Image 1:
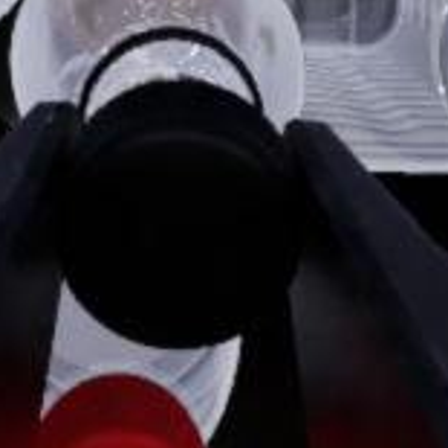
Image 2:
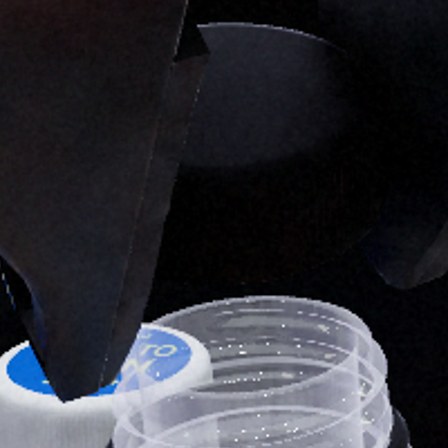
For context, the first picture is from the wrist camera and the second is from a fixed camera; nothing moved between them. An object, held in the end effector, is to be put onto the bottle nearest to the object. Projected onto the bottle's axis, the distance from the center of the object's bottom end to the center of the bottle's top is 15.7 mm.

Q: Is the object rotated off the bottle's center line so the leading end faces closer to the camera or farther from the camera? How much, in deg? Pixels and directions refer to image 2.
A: 13° farther
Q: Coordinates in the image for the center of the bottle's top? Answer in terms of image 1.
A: (174,148)
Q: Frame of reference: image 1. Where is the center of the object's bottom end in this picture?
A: (178,186)
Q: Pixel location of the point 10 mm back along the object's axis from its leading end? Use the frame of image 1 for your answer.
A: (178,235)
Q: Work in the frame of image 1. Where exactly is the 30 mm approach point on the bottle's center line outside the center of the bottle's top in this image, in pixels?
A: (192,234)
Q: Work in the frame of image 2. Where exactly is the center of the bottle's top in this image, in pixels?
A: (247,343)
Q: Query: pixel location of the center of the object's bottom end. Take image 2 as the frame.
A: (228,196)
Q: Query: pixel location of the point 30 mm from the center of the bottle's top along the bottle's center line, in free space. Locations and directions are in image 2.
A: (221,52)
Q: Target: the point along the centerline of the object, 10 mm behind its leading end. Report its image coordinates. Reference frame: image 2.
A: (223,106)
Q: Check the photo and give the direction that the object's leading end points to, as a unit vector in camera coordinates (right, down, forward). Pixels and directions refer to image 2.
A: [-0.05, 0.83, 0.56]
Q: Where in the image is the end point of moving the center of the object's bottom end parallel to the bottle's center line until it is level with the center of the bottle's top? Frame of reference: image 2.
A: (241,344)
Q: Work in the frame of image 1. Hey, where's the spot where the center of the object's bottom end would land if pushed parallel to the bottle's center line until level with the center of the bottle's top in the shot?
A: (171,147)
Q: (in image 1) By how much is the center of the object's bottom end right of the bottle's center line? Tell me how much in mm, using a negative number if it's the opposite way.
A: -0.5
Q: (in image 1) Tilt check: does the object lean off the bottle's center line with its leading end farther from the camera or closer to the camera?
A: Closer
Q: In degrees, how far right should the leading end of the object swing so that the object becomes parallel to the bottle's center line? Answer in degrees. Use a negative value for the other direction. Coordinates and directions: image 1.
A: -6
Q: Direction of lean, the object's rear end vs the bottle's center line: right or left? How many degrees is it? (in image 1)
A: 6° left
